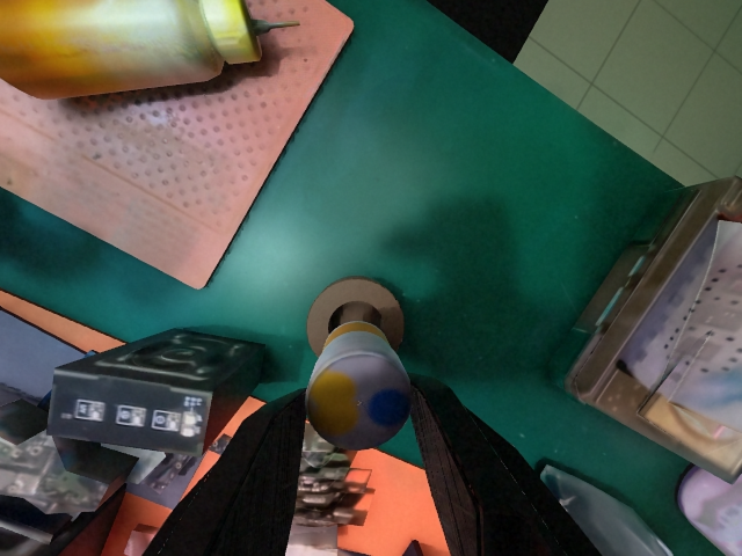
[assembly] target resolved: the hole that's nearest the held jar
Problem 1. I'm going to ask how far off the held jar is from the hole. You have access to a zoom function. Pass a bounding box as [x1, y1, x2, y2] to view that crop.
[270, 230, 460, 420]
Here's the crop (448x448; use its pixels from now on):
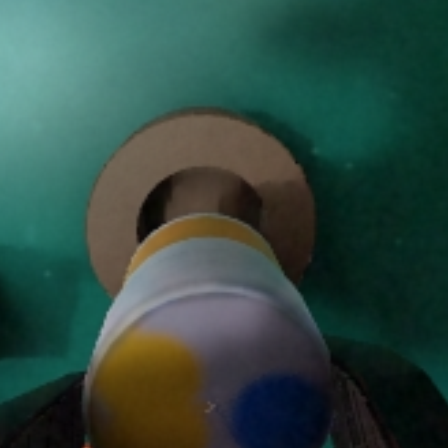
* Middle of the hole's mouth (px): (202, 228)
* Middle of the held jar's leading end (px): (203, 285)
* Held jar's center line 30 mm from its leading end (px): (205, 368)
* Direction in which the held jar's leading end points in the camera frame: [-0.07, -0.07, 0.99]
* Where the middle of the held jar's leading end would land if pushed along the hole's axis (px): (203, 242)

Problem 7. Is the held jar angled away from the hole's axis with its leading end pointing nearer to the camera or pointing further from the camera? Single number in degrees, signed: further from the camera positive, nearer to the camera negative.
1

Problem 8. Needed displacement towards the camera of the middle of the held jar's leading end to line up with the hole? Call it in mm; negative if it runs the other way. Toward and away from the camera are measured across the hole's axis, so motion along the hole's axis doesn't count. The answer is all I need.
3.7

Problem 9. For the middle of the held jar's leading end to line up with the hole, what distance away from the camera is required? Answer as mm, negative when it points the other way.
-3.7

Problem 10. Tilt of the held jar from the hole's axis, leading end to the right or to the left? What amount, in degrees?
0°
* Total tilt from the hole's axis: 1°
